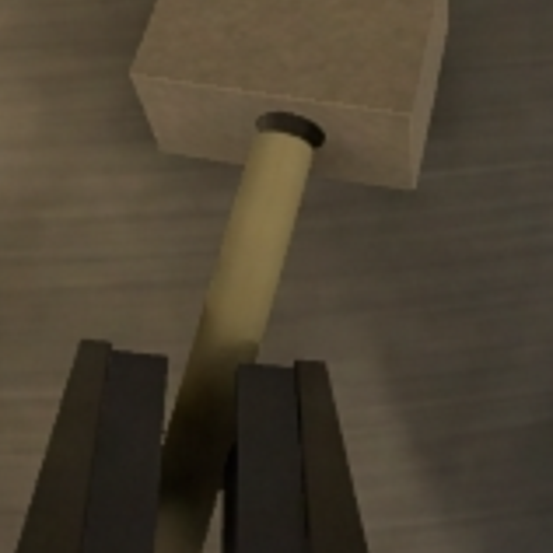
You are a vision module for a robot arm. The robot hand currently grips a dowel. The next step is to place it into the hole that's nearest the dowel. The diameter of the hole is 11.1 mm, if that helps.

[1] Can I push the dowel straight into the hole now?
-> Not yet. Tilt the dowel's tail end 8° toward the viewer, pivoting on its leading end. Shift the dowel 2.5 mm away from the viewer. Then slide it straight in.
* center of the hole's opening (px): (290, 131)
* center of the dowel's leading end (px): (284, 142)
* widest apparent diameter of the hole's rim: 71 px
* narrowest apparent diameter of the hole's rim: 35 px
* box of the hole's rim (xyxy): [256, 111, 325, 150]
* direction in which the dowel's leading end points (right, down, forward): [0.25, -0.84, 0.47]
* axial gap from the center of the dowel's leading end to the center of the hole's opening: 3.7 mm
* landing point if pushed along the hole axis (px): (290, 122)
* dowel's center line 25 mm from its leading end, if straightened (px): (241, 290)
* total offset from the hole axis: 2.6 mm
